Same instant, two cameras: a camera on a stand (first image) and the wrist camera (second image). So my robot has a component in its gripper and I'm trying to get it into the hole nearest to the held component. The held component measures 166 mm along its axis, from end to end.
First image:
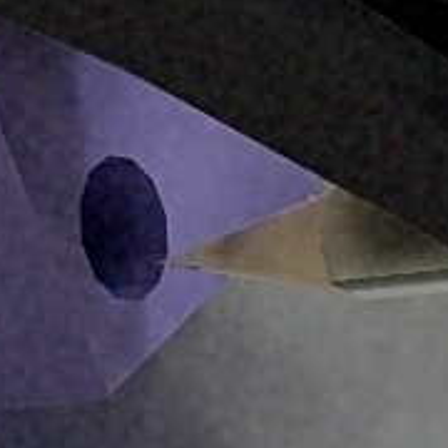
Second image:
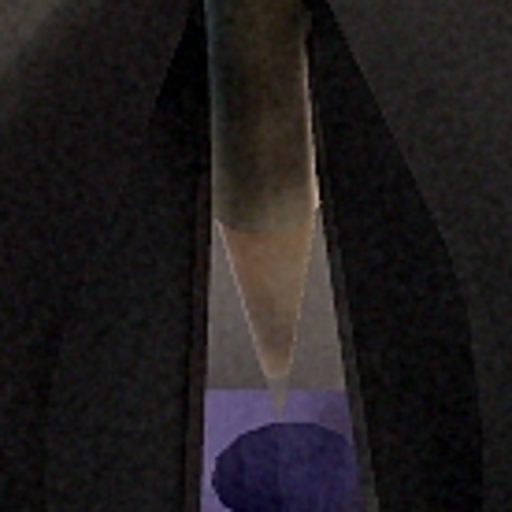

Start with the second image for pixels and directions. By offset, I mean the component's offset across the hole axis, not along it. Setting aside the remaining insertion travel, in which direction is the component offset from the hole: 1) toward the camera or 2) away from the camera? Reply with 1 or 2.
2

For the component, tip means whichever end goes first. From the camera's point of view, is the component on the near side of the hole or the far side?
The far side.
